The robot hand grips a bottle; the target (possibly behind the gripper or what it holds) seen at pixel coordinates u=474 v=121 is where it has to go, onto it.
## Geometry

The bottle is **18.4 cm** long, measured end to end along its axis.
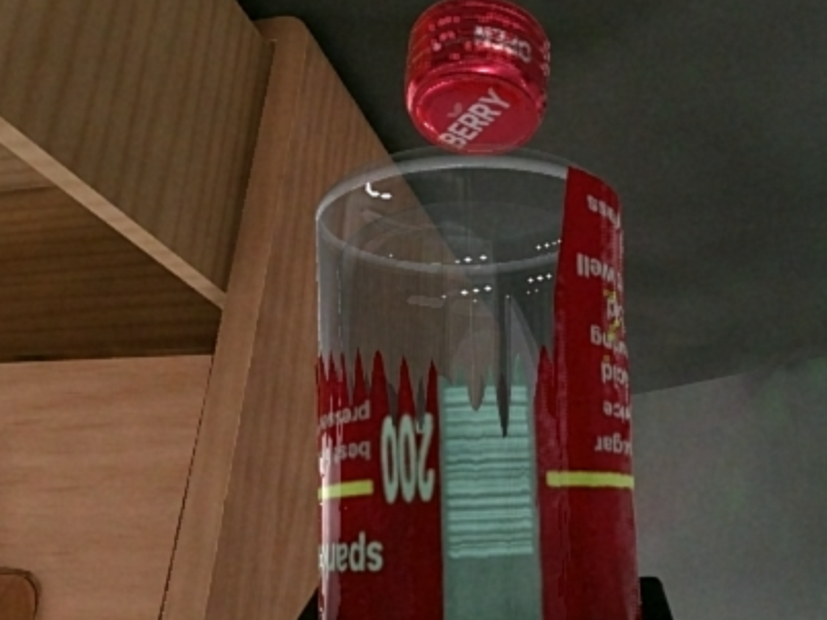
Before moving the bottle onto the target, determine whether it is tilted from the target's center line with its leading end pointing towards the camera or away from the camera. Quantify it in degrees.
Towards, 9°

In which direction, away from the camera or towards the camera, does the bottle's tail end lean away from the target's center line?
Away

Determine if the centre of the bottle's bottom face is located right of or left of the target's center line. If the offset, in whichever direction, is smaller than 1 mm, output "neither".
neither

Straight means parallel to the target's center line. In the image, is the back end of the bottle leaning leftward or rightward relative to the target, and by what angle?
Rightward, 6°

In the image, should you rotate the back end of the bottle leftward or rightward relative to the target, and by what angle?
Leftward, 6°

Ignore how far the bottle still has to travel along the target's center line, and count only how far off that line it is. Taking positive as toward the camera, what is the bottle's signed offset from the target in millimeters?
+5.0 mm

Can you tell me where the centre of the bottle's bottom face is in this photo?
[468, 201]

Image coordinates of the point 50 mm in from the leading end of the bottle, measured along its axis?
[476, 479]

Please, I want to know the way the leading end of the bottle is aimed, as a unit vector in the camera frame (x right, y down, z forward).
[-0.04, -0.98, 0.19]

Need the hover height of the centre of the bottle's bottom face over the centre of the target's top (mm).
21.0 mm

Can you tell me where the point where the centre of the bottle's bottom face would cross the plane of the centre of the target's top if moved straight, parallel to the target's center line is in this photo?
[476, 104]

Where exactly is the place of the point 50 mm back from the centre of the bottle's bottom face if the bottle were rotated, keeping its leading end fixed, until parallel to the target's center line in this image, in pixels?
[444, 471]
